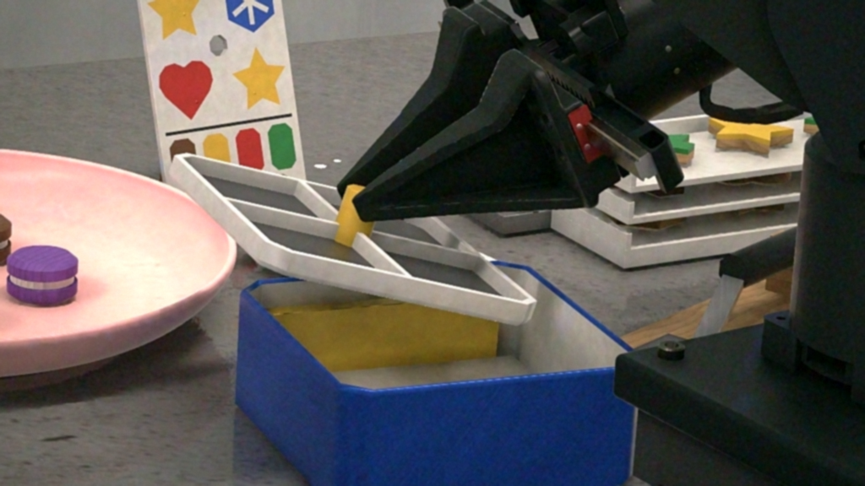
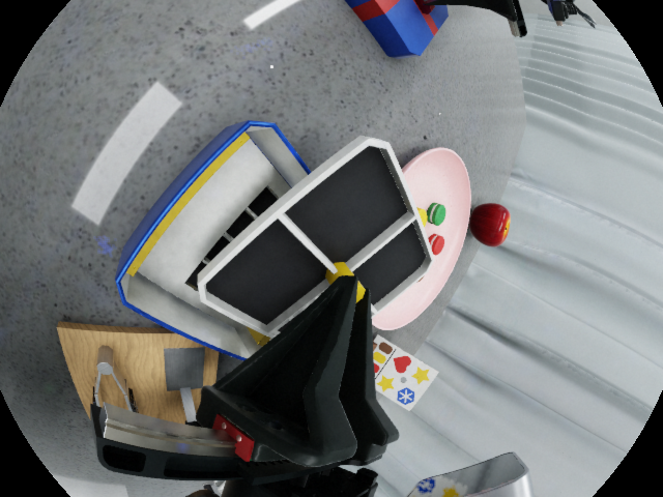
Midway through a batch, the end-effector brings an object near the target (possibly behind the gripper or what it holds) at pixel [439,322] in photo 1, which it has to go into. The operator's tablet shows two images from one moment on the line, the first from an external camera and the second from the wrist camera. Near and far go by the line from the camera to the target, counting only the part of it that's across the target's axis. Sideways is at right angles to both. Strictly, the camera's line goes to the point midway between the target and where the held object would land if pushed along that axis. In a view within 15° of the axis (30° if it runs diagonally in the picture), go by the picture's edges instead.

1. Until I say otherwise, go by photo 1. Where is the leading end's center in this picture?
(345, 249)
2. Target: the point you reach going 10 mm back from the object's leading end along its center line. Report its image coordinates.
(354, 224)
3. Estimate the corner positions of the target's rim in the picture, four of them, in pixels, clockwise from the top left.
(239, 282), (518, 259), (648, 363), (350, 391)
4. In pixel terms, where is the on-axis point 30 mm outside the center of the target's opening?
(444, 243)
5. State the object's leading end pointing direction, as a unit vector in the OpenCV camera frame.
[-0.32, 0.92, 0.21]
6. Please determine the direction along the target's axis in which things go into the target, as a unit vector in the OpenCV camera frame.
[-0.06, 0.94, 0.32]
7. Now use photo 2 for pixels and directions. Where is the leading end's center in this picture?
(334, 268)
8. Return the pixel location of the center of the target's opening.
(257, 267)
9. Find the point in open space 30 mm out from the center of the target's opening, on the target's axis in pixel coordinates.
(282, 294)
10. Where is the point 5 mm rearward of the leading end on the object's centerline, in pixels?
(338, 274)
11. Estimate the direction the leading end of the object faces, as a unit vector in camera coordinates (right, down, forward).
[-0.40, -0.55, 0.74]
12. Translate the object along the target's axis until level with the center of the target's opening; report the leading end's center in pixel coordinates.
(313, 254)
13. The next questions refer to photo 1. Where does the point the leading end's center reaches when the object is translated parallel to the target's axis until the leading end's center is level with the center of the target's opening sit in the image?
(342, 304)
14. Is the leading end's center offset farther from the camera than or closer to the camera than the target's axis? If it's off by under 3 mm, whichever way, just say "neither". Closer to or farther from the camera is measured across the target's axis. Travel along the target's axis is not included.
Farther
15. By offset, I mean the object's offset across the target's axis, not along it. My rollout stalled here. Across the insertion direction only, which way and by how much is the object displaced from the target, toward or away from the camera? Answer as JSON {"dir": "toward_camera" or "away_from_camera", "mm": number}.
{"dir": "away_from_camera", "mm": 12.7}
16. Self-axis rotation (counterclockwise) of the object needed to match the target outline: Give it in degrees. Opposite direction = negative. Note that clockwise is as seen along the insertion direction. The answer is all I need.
-1
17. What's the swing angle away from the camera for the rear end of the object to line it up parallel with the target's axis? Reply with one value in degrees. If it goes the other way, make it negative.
-6
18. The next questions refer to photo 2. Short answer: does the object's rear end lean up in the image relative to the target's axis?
No
